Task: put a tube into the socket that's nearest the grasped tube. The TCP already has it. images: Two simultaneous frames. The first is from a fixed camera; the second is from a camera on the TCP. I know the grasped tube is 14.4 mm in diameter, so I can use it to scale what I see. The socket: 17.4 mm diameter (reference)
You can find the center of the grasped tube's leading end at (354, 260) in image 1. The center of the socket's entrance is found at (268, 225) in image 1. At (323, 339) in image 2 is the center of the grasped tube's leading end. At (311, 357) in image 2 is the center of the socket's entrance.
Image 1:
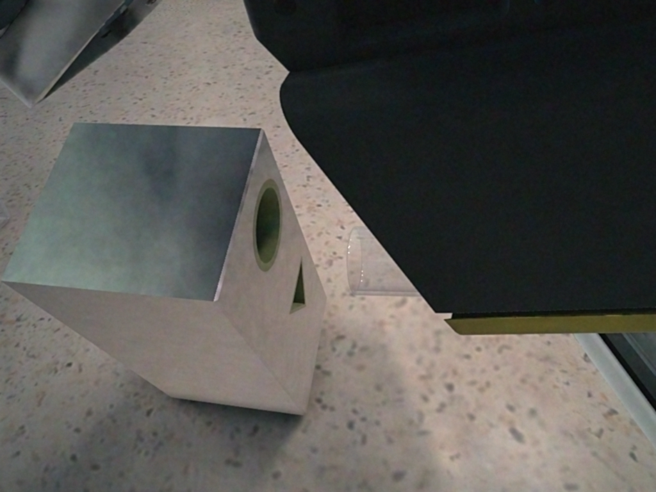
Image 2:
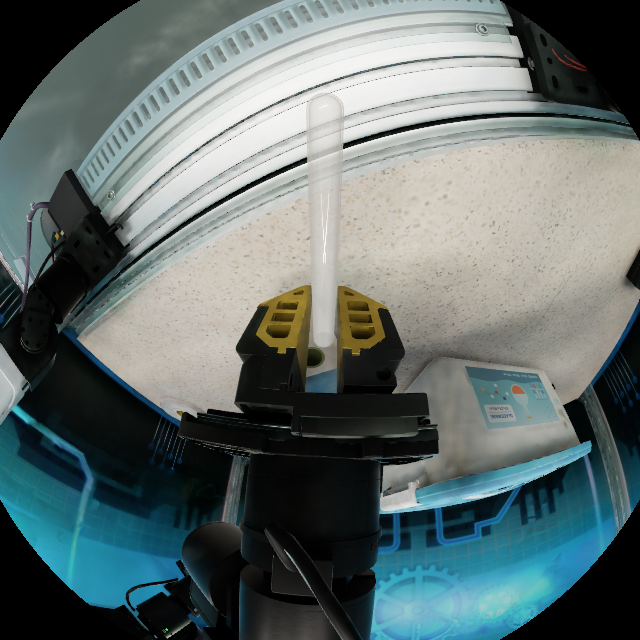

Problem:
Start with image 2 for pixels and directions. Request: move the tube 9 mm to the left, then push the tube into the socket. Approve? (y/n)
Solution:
No. Swing the tube's back end 5 degrees further from the camera, pivoting on its leading end. Then make that move, and push it straight in.
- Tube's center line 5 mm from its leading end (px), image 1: (378, 260)
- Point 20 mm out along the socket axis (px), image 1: (354, 231)
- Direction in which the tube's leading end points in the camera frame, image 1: [-0.96, 0.00, 0.27]
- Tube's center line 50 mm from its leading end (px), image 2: (324, 288)
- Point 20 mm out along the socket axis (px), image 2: (310, 340)
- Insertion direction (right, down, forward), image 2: [0.00, 0.72, 0.70]
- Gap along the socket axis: 22 mm
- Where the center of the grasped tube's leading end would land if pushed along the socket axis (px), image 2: (323, 357)
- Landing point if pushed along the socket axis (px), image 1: (256, 253)
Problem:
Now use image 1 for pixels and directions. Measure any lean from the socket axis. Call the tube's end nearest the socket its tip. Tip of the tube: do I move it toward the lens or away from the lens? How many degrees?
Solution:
Toward the lens, 4°
